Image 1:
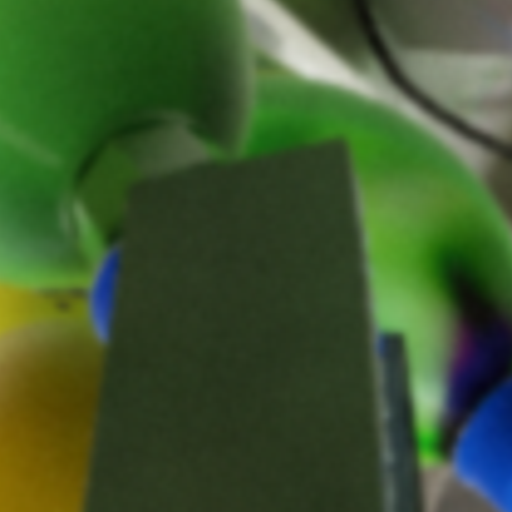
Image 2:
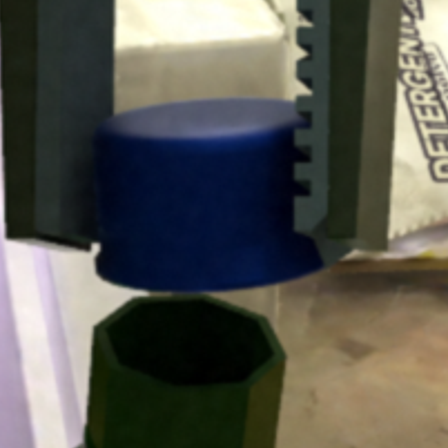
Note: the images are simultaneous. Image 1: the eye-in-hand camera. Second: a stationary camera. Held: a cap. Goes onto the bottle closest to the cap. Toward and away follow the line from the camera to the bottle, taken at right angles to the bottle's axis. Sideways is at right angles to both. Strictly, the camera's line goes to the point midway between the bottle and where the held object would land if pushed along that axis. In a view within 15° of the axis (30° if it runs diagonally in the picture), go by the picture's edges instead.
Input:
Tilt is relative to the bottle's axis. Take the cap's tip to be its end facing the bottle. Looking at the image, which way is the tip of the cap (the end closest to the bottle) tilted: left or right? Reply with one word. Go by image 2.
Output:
right
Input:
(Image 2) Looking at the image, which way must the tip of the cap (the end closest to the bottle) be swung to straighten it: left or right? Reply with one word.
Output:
left
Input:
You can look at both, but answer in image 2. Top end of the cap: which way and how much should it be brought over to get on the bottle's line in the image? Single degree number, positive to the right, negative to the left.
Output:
10°
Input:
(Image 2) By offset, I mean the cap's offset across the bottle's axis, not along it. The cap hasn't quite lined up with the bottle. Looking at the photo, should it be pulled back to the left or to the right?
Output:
It should be pulled back to the left.
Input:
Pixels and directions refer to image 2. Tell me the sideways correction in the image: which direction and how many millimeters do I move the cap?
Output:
Left, 2.6 mm
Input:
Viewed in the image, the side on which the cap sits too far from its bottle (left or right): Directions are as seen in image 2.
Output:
Right
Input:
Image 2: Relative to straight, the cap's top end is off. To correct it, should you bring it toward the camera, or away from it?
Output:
toward
